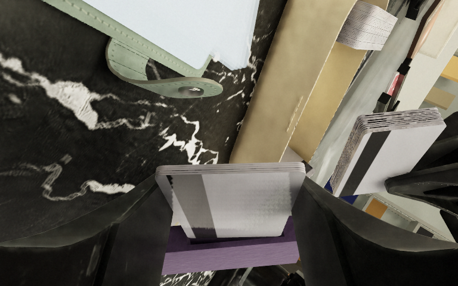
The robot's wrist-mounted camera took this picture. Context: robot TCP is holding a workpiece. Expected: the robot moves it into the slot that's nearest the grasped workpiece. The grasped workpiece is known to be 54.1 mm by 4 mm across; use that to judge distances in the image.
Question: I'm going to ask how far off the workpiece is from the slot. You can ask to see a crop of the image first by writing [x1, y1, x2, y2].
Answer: [150, 60, 350, 260]
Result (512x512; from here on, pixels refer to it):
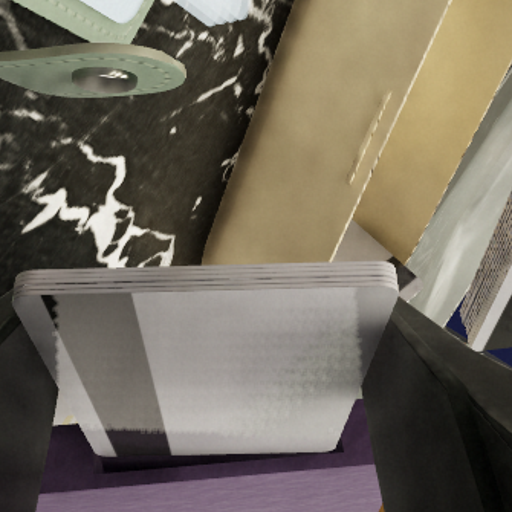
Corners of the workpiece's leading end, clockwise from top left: (100, 439), (329, 434), (331, 451), (99, 457)
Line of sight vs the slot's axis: 21°
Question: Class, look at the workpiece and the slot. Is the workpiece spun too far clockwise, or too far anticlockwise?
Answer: clockwise
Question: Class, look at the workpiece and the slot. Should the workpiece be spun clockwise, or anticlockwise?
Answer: anticlockwise
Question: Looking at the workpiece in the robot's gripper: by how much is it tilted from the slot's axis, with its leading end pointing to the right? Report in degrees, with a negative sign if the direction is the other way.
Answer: 0
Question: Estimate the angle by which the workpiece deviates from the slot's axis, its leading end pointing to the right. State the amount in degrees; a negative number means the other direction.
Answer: 0
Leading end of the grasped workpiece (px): (215, 445)
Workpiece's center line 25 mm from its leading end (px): (213, 412)
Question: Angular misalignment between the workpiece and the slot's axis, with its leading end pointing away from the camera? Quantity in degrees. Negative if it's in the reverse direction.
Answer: +6
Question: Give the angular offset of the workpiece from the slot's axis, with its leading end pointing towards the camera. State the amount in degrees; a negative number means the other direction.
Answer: -6
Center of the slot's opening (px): (218, 447)
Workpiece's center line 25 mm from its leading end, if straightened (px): (213, 399)
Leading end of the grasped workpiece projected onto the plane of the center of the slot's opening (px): (215, 448)
